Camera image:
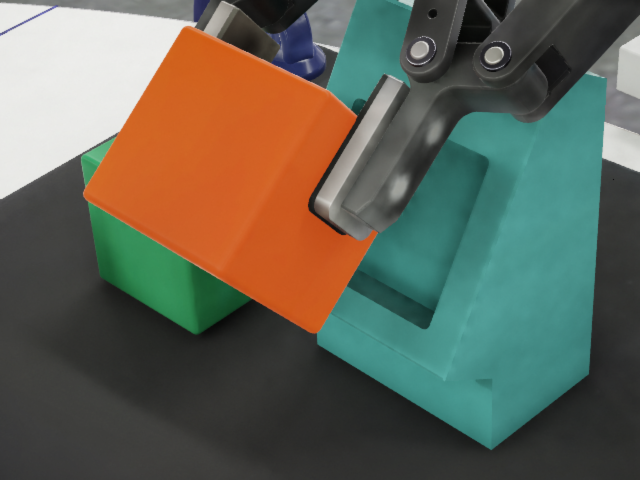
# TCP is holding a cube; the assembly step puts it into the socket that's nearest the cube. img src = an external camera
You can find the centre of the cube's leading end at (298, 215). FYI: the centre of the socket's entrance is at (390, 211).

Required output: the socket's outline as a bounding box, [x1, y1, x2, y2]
[299, 95, 491, 332]

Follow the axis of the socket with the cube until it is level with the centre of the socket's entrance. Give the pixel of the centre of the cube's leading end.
(386, 221)

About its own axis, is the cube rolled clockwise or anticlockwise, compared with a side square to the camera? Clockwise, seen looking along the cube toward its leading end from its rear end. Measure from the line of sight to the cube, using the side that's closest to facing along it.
anticlockwise

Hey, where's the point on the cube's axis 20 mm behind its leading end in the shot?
(261, 188)

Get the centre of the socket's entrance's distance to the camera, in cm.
45.0 cm

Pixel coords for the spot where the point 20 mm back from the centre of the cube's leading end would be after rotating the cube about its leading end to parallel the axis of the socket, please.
(247, 211)

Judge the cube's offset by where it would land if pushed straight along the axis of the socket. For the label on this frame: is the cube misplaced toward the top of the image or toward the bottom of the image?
Bottom

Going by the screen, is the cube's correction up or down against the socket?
The correction is up on the screen.

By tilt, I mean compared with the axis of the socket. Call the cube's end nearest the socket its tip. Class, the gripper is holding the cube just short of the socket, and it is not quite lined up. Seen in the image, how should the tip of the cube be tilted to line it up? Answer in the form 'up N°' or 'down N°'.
up 18°

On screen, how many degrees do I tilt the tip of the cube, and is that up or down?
18°, up

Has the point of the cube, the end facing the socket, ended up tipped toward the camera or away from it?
Away from it

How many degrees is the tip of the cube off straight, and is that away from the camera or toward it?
9°, away from the camera

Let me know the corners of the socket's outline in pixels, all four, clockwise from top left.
(356, 95), (491, 159), (427, 332), (299, 259)

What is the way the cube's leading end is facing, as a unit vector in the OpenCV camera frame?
[0.46, 0.32, 0.83]

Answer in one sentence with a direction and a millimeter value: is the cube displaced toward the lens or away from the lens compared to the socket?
It is displaced 1 mm away from the lens.

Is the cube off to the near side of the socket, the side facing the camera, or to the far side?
far

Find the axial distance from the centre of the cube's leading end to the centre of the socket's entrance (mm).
38
